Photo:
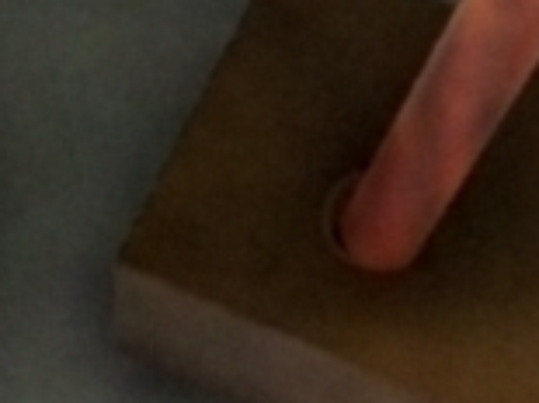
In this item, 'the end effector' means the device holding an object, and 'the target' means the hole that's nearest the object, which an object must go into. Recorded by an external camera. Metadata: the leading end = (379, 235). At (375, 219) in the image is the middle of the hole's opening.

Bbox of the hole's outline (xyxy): [328, 176, 423, 263]
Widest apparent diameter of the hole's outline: 96 px
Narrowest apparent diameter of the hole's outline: 87 px
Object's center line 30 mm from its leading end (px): (462, 95)
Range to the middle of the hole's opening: 25.4 cm
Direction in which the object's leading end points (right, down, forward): [-0.35, 0.36, 0.86]
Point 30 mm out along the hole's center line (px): (403, 94)
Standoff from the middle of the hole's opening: 2 mm
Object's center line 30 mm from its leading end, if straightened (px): (408, 111)
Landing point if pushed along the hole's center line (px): (377, 242)
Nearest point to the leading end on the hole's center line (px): (377, 212)

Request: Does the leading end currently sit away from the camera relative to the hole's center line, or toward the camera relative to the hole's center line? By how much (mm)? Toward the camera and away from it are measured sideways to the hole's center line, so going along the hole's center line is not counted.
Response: Toward, 2 mm

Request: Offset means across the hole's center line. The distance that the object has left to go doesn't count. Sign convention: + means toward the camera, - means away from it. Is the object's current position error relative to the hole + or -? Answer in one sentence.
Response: The error is +.

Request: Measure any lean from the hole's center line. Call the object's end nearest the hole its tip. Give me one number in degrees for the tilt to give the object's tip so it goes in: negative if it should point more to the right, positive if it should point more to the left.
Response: -9°

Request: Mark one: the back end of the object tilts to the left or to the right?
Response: right

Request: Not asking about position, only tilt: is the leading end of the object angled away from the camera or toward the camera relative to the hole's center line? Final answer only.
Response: Toward

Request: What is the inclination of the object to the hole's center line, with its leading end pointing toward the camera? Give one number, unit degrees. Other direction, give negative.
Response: 6

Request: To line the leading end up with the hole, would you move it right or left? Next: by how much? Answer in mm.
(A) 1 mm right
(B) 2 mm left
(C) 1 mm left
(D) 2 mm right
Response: C
